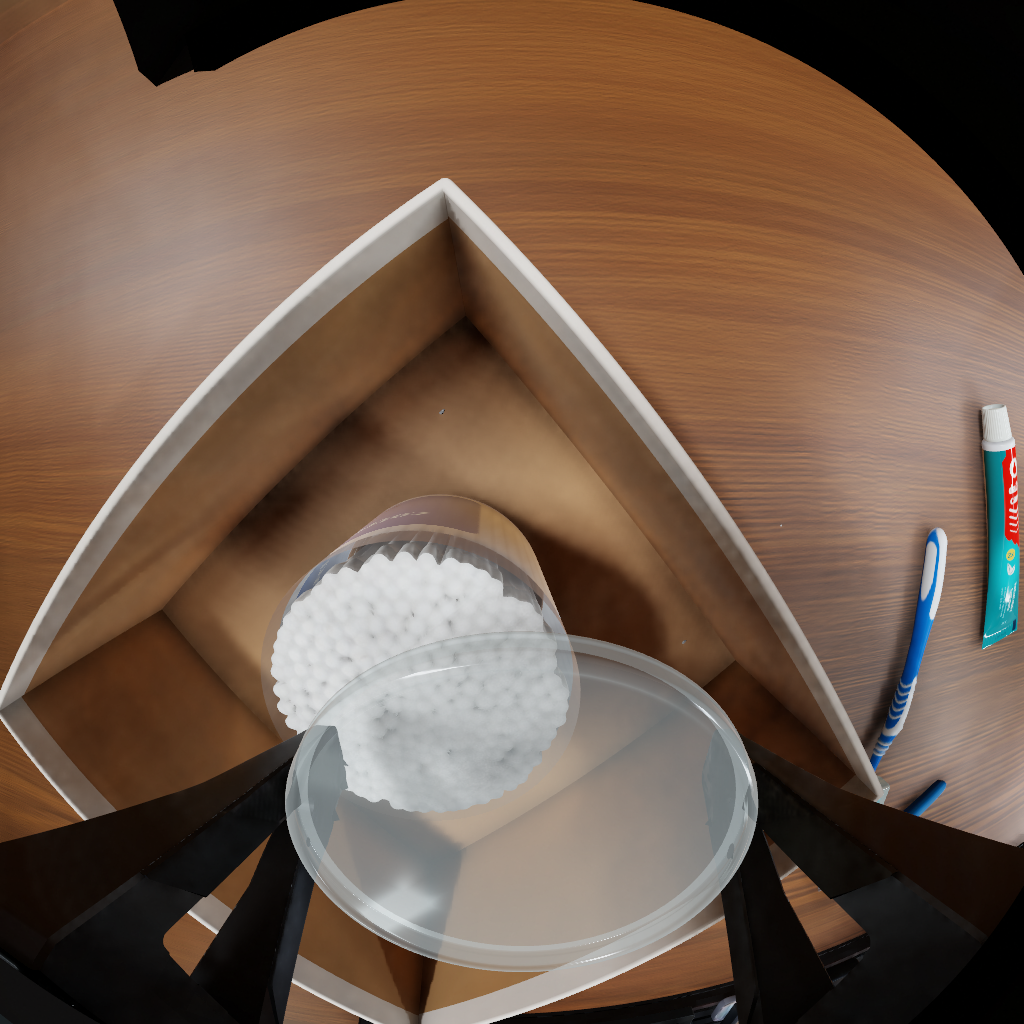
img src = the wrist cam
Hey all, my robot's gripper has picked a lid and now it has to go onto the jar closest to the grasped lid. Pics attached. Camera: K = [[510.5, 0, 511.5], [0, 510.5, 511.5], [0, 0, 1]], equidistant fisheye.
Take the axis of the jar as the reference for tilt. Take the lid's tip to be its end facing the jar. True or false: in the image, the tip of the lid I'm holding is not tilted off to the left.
True

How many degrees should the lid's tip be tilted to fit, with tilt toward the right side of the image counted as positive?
-4°

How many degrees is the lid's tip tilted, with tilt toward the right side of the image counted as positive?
4°

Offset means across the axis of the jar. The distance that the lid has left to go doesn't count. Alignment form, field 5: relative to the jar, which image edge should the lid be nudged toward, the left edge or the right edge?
Left edge

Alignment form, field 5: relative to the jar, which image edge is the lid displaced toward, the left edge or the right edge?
Right edge

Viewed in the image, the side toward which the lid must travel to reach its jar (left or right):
Left

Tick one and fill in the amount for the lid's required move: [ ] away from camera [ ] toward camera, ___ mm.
Toward camera, 5.1 mm

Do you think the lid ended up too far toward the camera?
No
